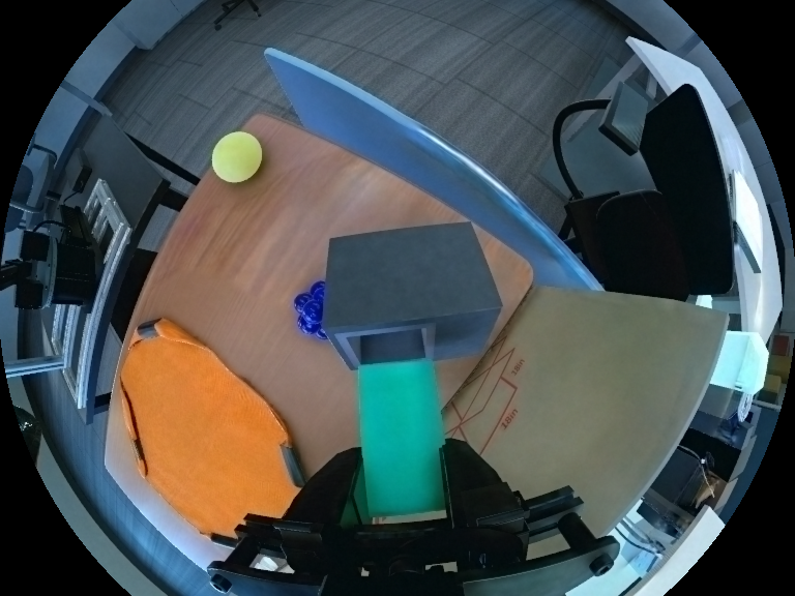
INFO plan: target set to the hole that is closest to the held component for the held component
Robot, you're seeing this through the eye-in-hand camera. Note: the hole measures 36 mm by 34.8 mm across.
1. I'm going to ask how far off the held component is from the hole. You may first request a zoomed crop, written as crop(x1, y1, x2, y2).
crop(200, 240, 510, 550)
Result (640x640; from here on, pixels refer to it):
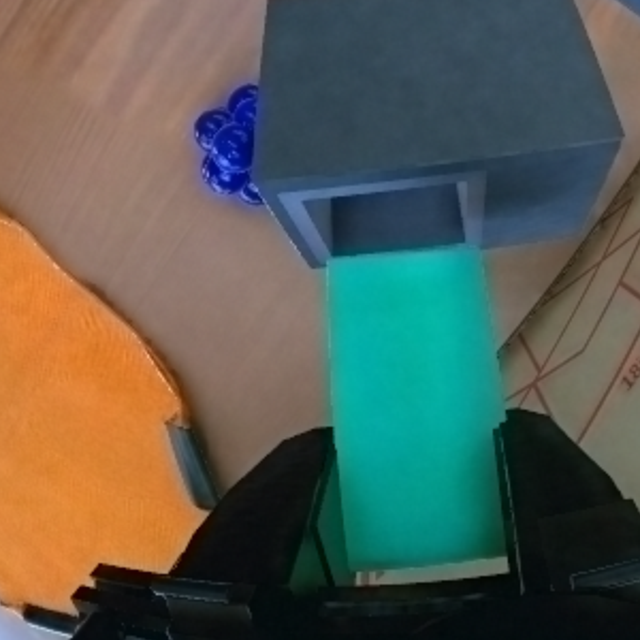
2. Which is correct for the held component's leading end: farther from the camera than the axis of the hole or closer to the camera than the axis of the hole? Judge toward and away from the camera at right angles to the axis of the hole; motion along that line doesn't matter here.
closer
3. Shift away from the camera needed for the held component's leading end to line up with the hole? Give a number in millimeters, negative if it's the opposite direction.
6.0
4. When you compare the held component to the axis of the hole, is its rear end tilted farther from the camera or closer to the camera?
closer
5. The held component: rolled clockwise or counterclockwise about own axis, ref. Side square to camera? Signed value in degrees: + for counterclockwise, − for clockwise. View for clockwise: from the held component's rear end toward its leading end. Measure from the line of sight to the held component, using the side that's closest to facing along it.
-2
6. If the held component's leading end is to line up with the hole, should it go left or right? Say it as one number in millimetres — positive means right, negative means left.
-1.7
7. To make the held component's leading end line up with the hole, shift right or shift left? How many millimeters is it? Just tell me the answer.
1.7 mm left
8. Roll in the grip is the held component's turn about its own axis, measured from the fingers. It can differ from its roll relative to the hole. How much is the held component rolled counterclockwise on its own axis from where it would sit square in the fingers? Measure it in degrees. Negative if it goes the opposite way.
-8
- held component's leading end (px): (403,278)
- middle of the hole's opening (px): (391,224)
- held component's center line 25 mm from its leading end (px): (414,389)
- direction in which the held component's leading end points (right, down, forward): [-0.09, -0.79, 0.61]
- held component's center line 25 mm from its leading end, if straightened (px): (414,390)
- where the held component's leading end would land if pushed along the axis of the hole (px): (397,213)
